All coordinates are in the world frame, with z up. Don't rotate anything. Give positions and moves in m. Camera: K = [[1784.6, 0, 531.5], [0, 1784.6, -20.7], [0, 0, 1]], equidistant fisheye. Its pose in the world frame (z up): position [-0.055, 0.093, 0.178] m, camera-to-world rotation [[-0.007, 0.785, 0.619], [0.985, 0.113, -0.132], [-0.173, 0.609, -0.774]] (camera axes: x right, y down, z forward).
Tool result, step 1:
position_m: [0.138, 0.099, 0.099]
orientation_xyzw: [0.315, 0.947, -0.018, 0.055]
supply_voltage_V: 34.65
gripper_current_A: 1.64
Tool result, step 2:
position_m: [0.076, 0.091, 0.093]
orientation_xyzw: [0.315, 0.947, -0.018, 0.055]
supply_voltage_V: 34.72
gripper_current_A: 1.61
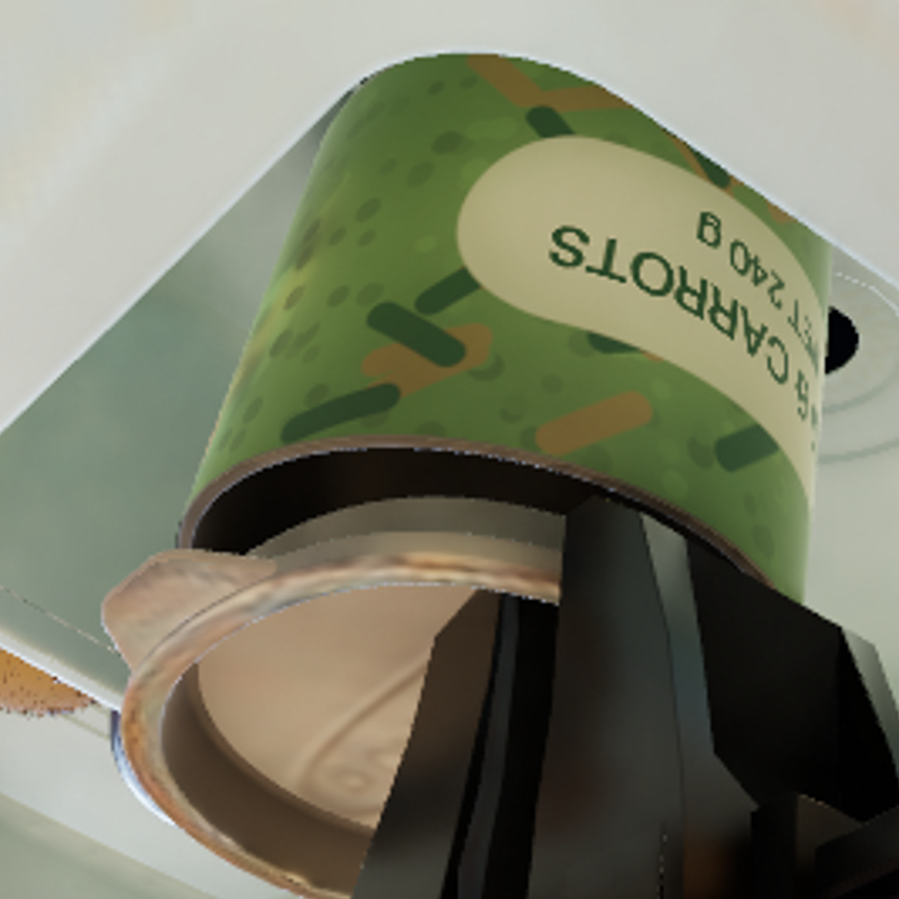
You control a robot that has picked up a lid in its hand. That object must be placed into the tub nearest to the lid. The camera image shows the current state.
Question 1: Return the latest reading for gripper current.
1.61 A
